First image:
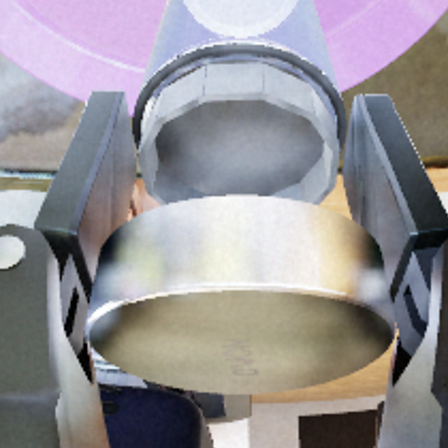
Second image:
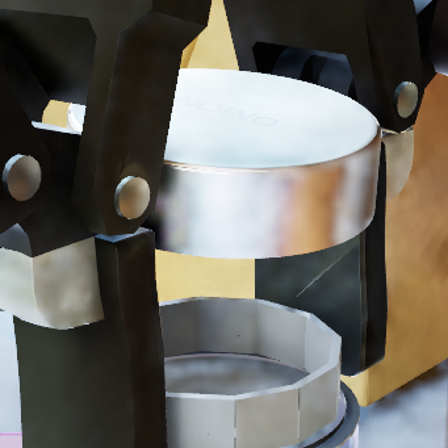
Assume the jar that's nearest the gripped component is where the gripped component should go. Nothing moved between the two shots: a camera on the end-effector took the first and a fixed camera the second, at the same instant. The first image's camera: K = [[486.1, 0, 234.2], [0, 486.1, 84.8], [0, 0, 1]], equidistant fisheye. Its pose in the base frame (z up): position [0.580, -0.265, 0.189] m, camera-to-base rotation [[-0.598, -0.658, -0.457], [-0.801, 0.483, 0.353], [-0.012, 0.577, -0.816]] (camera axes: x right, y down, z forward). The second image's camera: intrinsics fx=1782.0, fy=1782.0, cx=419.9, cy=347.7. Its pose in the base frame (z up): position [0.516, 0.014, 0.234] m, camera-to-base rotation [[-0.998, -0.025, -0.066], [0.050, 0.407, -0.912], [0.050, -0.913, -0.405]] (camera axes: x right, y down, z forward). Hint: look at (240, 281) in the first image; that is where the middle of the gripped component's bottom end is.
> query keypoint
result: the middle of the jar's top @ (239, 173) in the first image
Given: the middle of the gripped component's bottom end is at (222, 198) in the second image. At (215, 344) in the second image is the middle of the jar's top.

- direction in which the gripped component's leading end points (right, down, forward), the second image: [-0.10, 0.90, 0.43]
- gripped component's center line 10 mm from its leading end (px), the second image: (225, 131)
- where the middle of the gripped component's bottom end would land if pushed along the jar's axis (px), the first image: (241, 176)
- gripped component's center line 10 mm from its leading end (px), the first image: (240, 340)

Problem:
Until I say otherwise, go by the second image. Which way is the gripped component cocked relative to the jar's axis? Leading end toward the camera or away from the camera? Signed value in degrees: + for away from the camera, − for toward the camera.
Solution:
+1.9
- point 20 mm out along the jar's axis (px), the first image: (238, 264)

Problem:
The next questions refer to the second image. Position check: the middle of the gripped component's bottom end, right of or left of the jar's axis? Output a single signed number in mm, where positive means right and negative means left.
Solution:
+1

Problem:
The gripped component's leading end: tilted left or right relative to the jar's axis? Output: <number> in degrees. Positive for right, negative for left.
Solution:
-2.5

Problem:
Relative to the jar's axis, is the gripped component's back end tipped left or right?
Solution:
right
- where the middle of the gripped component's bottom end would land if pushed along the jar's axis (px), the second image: (221, 345)

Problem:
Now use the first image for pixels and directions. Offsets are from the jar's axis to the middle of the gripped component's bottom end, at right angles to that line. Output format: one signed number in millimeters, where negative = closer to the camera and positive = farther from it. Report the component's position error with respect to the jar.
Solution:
1

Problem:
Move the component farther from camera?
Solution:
No
